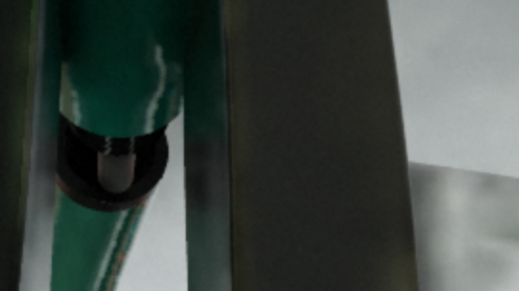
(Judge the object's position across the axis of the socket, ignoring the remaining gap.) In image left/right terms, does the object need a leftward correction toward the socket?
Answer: Yes
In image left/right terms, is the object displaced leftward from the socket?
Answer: No
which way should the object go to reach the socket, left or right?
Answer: left
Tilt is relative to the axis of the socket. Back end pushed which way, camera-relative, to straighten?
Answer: Away from the camera.
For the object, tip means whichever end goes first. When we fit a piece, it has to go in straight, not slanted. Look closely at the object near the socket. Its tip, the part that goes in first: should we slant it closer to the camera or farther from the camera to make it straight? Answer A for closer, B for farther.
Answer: A
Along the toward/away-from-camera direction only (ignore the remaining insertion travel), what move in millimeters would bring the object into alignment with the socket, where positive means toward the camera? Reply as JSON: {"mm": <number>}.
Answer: {"mm": -3.1}
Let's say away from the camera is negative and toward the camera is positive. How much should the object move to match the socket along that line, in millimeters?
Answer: -3.1 mm
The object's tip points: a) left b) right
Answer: b
